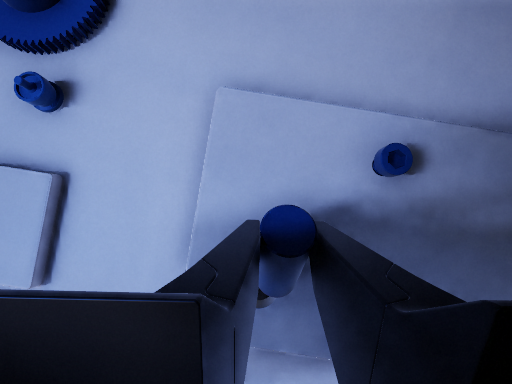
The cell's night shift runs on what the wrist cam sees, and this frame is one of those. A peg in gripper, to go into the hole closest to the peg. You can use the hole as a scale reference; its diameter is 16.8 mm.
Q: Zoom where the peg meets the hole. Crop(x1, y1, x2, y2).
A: crop(160, 164, 380, 384)
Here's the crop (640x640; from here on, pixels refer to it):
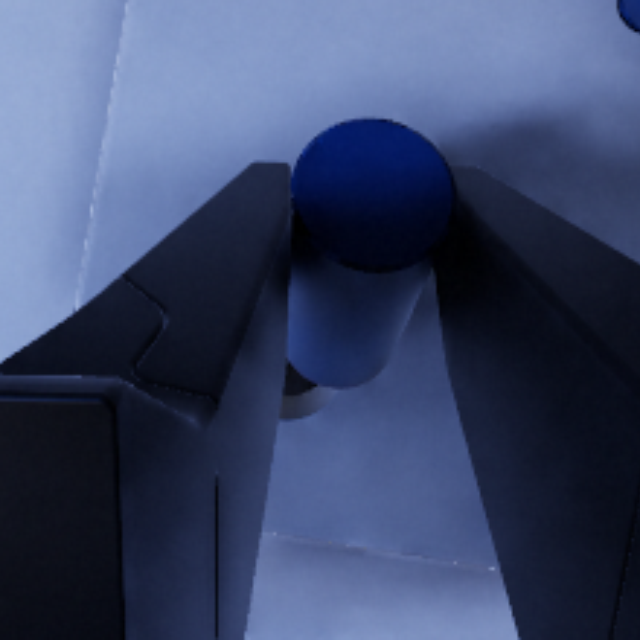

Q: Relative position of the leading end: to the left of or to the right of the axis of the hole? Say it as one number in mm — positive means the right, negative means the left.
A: 6.8

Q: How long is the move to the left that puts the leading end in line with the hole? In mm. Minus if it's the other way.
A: 6.8

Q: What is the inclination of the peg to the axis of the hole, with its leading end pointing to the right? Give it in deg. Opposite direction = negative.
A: -1

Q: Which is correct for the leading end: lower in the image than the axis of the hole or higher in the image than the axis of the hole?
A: higher

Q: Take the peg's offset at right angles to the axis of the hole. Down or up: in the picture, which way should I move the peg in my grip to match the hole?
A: down

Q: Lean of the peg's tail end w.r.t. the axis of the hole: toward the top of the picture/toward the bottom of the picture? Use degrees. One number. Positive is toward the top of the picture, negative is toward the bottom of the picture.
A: 25

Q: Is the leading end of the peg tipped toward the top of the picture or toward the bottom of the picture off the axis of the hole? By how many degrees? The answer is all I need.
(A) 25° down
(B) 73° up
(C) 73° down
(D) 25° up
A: A
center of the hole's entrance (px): [286, 359]
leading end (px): [337, 330]
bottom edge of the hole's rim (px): [286, 420]
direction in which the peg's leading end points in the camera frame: [-0.02, 0.48, 0.88]

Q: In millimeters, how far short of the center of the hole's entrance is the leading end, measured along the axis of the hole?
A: Can't tell exactly from nearly end-on: about 0 to 15 mm. A look from the side would settle it.
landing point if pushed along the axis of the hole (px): [334, 322]
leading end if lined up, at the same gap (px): [287, 368]
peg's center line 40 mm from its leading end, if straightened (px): [365, 401]
